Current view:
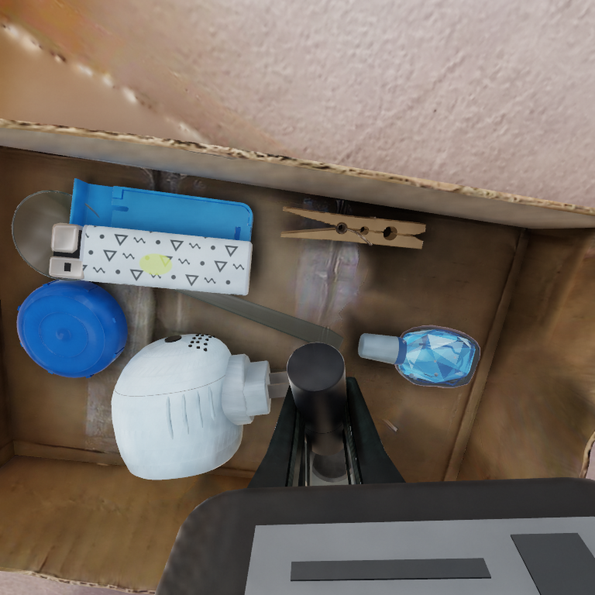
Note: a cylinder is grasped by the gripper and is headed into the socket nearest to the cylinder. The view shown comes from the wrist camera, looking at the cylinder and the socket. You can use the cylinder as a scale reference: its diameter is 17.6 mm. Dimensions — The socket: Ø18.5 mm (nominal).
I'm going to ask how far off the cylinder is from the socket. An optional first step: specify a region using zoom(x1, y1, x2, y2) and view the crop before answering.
zoom(250, 330, 430, 510)
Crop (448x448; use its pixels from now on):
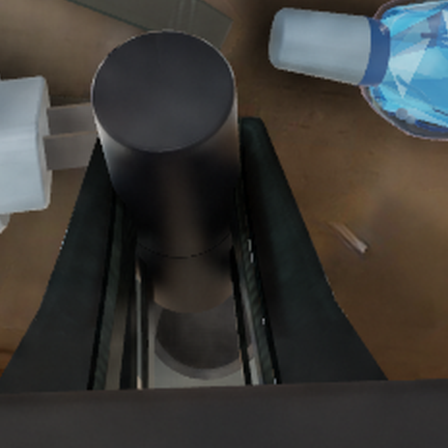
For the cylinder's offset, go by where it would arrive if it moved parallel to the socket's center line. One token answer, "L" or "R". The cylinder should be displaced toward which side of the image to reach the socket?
R
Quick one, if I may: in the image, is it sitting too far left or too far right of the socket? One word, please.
left
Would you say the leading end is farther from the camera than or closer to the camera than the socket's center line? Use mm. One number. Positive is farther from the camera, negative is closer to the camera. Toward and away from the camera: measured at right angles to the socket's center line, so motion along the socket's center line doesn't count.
1.9
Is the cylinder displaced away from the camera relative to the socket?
Yes
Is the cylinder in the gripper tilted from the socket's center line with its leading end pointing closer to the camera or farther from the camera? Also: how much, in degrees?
Farther, 0.6 deg
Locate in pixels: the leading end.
(189, 259)
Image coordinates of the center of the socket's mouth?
(204, 312)
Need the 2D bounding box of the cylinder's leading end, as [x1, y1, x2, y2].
[134, 207, 244, 314]
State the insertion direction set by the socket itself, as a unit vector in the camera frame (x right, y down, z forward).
[0.12, 0.68, 0.72]
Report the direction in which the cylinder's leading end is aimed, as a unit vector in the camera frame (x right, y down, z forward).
[0.12, 0.68, 0.73]
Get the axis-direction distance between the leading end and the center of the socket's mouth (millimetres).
18.2 mm
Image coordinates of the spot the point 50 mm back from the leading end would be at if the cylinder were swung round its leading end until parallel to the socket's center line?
(163, 87)
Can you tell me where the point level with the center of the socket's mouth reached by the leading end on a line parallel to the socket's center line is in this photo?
(195, 302)
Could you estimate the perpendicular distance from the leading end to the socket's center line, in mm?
2.3 mm
